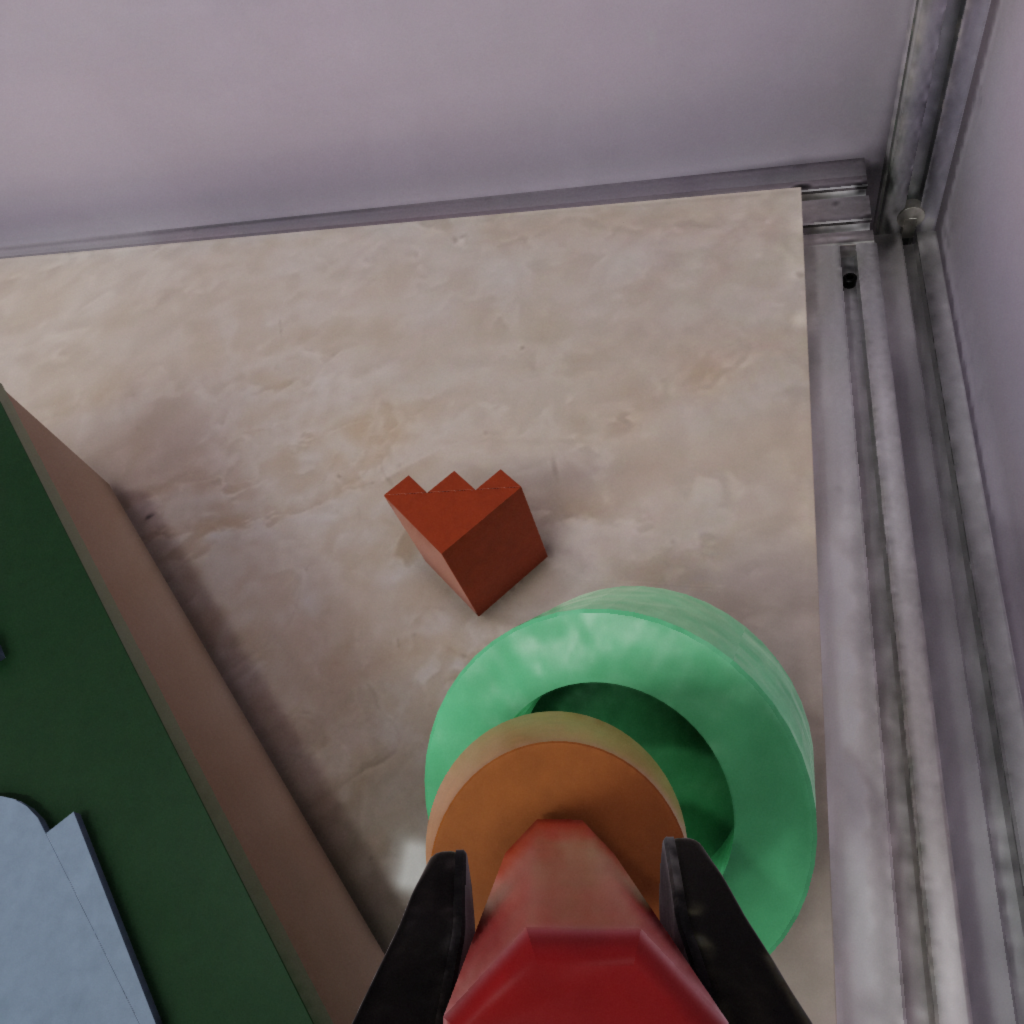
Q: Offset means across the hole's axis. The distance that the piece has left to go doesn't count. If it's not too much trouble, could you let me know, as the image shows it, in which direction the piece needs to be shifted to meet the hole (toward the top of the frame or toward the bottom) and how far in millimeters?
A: Toward the top of the frame, 2 mm
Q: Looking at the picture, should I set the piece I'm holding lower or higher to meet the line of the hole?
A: higher
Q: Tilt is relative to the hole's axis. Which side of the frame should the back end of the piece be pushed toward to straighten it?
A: Left
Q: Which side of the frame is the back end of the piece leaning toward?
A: Right
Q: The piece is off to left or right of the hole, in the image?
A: Left
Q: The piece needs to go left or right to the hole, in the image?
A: Right
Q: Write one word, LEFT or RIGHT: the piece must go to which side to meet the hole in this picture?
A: RIGHT
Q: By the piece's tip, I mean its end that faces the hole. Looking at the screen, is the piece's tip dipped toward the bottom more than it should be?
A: Yes
